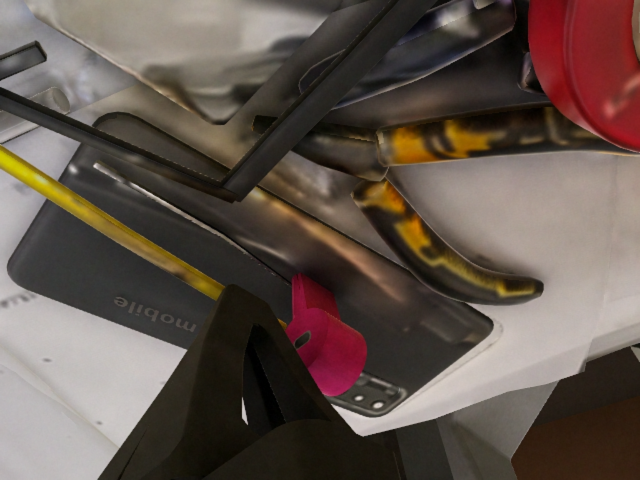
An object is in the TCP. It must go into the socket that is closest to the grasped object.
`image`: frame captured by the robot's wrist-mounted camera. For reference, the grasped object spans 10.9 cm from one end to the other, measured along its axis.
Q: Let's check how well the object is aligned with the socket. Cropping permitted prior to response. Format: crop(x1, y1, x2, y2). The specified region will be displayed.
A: crop(250, 280, 350, 380)
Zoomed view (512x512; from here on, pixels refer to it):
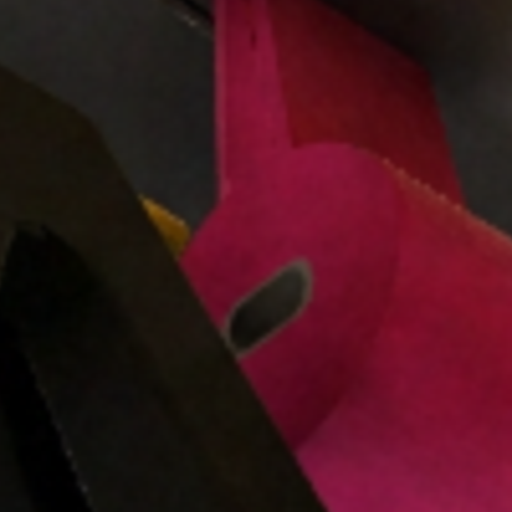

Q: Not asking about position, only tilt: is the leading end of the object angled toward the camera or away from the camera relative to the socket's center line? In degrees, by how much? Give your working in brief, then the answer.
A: If it were straight, the object would be seen about 57° from end-on
It's seen about 60° from end-on
Its tail end leans 60 - 57 = 3° away from the camera, so its leading end points toward the camera
Answer: Toward, 3°

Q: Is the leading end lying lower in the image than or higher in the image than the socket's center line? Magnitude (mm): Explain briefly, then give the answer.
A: Leading end at (163, 257), socket at (266, 309)
Gap along the axis ≈ 8.2 mm
Pushed straight in, it lands at (263, 314)
Its miss has a component of 5.8 px down in the image
Scale that way ≈ 17.08 px/mm
Offset = 5.8 / 17.08 = 0.3 mm
Answer: Lower, 0.3 mm

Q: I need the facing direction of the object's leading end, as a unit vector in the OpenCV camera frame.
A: [0.71, 0.53, 0.47]

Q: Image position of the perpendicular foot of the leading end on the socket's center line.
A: (166, 252)
